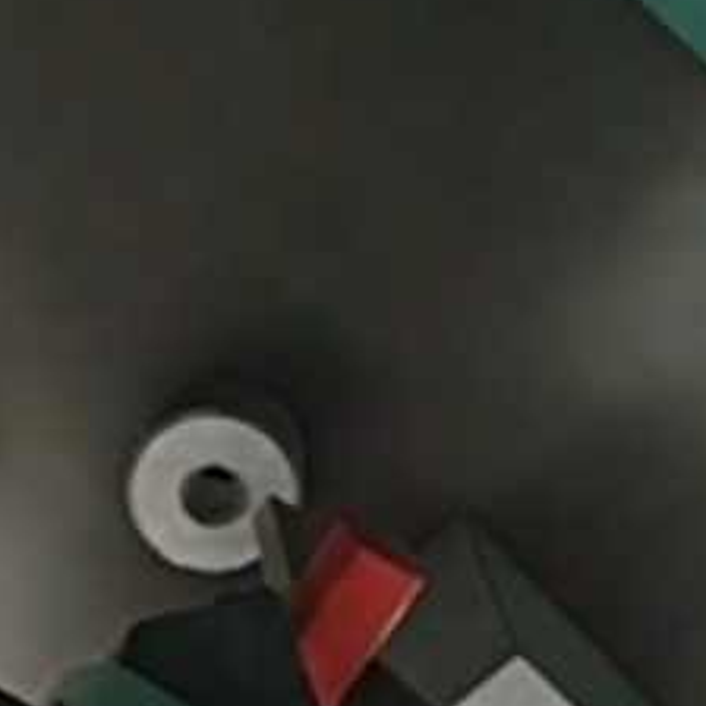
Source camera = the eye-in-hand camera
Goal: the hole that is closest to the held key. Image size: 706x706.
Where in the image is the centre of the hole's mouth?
(213, 495)

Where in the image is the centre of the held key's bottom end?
(274, 514)

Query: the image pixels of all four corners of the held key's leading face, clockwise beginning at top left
(268, 491), (298, 508), (280, 536), (250, 520)

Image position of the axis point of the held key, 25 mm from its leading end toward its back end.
(286, 556)

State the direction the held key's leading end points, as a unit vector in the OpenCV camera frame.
[-0.15, -0.38, 0.91]

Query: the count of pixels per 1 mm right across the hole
4.1

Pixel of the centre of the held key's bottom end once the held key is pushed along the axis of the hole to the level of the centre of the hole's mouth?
(275, 485)

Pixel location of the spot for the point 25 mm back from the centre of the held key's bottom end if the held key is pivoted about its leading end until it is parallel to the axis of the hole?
(273, 561)

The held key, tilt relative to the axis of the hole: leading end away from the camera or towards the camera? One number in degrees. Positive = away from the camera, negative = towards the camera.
3

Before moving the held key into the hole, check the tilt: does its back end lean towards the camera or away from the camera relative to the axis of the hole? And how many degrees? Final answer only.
3 degrees towards

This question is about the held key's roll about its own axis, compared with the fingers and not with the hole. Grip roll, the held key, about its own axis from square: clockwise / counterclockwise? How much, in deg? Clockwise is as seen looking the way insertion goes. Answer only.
4 degrees counterclockwise

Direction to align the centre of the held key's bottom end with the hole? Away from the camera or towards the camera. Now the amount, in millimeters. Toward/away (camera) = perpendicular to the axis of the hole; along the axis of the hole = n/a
4.4 mm away

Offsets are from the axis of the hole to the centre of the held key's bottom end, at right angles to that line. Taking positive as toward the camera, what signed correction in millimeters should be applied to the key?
-4.4 mm

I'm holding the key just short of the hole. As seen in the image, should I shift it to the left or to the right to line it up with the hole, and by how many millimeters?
To the left, 14.9 mm

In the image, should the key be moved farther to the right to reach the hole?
No
